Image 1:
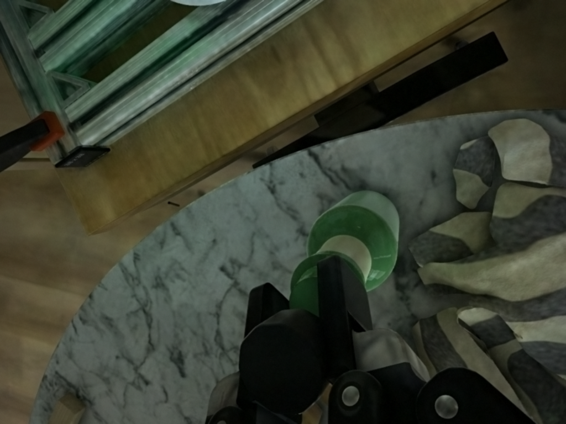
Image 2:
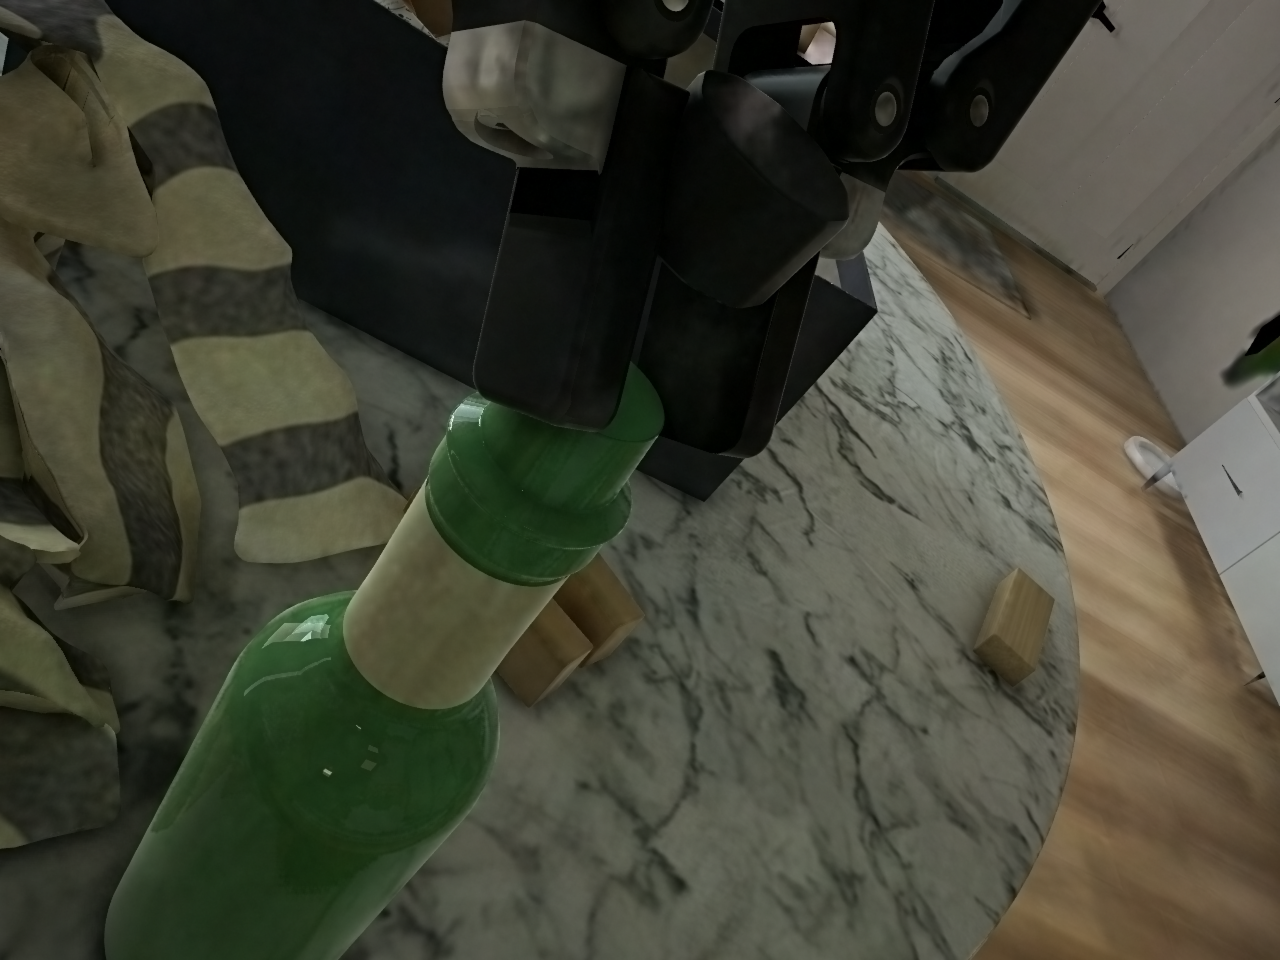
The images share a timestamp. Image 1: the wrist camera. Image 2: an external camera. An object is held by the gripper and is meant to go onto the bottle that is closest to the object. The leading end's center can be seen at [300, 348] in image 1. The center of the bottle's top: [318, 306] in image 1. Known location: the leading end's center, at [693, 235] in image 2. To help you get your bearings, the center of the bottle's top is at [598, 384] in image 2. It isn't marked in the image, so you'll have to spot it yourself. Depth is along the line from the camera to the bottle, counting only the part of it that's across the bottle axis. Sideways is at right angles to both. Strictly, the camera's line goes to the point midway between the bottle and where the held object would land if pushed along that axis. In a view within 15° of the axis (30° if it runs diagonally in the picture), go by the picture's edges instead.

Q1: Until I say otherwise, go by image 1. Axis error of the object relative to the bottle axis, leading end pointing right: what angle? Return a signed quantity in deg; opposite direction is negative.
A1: +8
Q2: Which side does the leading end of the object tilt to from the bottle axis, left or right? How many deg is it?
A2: right, 8°
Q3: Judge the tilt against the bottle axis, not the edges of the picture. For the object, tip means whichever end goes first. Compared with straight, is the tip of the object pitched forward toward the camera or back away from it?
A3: The tip is pitched back away from the camera.
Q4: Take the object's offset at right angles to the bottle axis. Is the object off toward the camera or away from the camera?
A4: away from the camera
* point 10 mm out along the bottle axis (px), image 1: [310, 318]
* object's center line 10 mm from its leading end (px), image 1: [285, 363]
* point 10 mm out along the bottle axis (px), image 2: [638, 326]
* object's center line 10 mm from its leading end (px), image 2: [750, 174]
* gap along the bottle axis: 22.2 mm
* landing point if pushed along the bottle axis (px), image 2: [600, 369]
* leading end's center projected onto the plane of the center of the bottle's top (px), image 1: [317, 316]
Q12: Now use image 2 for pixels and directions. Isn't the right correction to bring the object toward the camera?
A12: Yes
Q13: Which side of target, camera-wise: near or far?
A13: Far.
